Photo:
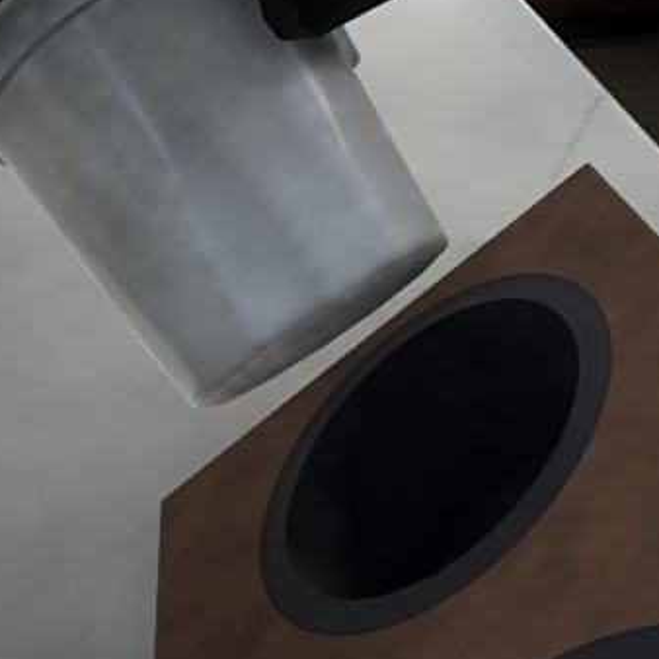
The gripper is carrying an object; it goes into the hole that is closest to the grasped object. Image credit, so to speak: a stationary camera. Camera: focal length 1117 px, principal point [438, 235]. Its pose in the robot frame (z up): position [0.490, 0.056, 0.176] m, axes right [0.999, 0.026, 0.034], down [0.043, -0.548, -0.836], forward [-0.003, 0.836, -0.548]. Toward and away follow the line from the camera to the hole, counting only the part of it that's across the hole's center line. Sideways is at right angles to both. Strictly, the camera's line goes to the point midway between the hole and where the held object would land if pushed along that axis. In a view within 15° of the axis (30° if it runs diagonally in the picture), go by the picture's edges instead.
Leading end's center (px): [328, 326]
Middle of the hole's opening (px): [425, 435]
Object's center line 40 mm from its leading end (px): [153, 65]
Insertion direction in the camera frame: [0.60, 0.68, 0.43]
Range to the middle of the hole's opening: 14.2 cm
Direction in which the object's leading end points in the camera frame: [0.57, 0.81, -0.12]
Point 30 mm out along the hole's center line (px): [266, 277]
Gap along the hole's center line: 18.2 mm
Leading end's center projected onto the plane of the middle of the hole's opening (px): [419, 417]
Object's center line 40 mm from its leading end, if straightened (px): [88, 84]

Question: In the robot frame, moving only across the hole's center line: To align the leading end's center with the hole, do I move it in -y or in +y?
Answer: -y

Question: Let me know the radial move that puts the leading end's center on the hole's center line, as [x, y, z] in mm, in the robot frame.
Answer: [0.9, -4.2, 0.8]

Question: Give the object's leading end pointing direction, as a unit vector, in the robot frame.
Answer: [0.60, -0.54, -0.59]

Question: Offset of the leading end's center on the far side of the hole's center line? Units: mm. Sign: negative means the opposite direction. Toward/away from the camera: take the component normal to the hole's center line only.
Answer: 4.2

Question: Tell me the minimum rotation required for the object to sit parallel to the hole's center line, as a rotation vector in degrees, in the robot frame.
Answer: [25, 6, 20]

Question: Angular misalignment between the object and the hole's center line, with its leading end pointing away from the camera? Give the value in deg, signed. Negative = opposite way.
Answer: -31

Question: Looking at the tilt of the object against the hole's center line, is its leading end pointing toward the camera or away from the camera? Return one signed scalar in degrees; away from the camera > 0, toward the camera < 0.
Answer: -31
